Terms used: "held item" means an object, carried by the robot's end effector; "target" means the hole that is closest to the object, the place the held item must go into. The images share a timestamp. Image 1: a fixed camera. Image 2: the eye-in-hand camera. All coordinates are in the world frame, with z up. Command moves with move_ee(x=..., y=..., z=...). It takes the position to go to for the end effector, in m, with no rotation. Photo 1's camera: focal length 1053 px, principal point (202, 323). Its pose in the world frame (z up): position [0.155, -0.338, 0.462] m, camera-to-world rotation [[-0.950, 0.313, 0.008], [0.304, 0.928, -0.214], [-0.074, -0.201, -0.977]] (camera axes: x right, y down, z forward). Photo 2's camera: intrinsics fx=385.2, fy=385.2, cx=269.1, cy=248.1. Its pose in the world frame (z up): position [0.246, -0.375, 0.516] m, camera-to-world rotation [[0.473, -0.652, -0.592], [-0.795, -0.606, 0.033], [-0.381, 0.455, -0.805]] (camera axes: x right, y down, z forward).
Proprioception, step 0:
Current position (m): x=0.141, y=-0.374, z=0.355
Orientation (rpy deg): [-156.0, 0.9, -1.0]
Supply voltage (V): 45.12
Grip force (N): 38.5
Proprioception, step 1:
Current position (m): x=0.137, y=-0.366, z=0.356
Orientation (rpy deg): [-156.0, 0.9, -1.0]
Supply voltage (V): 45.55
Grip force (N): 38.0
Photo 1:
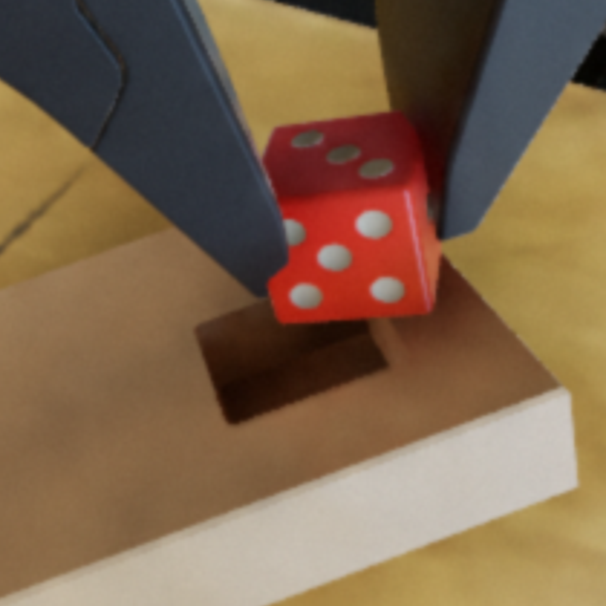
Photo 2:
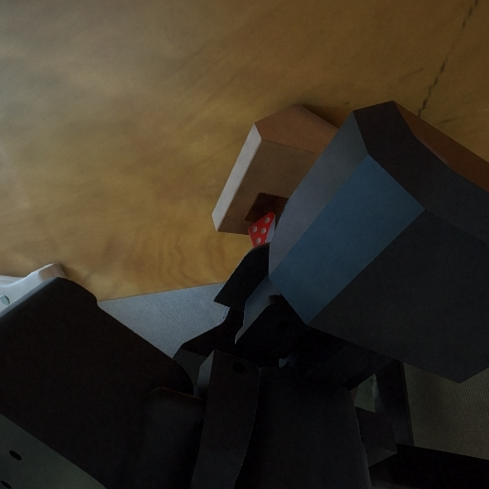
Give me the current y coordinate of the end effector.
-0.366 m

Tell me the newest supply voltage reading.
45.55 V

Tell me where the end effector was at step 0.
x=0.141, y=-0.374, z=0.355

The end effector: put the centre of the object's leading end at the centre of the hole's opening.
move_ee(x=0.146, y=-0.362, z=0.357)
